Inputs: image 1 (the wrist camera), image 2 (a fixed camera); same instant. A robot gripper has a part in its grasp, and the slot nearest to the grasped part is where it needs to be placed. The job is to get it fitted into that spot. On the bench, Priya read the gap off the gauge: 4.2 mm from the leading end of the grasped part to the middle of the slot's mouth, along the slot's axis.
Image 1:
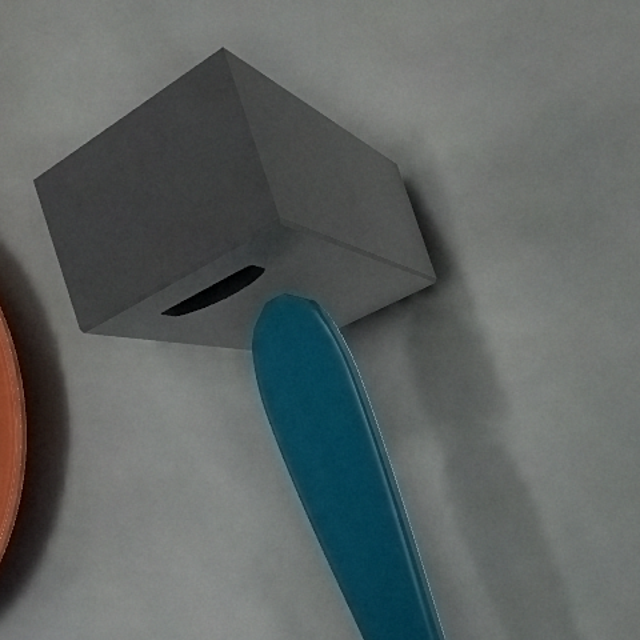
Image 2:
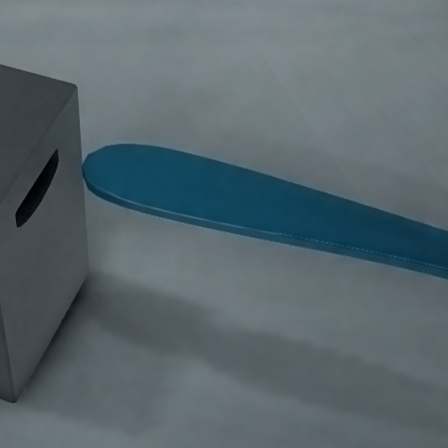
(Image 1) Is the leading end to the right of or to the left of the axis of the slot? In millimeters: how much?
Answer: right, 6.6 mm
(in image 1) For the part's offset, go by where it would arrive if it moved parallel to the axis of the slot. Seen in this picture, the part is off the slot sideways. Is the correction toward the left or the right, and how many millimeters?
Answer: Toward the left, 6.6 mm
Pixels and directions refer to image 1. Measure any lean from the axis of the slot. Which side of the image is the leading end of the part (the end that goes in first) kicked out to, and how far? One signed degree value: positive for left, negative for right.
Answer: 3°
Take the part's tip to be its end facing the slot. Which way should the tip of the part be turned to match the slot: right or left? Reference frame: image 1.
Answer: Right
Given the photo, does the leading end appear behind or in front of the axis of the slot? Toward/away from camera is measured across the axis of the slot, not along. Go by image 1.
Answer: in front
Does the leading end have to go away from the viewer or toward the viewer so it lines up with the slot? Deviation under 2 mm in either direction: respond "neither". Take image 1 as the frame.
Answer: away
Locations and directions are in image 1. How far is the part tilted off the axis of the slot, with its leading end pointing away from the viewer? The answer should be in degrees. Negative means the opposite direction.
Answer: -1
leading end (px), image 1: (278, 299)
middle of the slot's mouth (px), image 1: (217, 292)
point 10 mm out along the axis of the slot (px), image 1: (242, 370)
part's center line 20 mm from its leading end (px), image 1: (341, 457)
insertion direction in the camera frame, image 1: [-0.32, -0.95, 0.06]
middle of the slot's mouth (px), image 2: (38, 191)
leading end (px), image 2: (85, 164)
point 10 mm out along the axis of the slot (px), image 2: (100, 210)
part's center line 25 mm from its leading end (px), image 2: (244, 209)
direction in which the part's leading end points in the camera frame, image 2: [-0.94, -0.27, 0.22]
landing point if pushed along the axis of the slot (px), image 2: (60, 157)
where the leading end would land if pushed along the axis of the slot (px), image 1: (267, 266)
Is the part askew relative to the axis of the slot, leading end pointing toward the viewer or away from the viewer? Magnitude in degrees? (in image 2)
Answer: toward, 4 degrees
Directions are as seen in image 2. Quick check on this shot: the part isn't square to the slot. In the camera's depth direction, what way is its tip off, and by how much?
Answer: Toward the camera, 4°
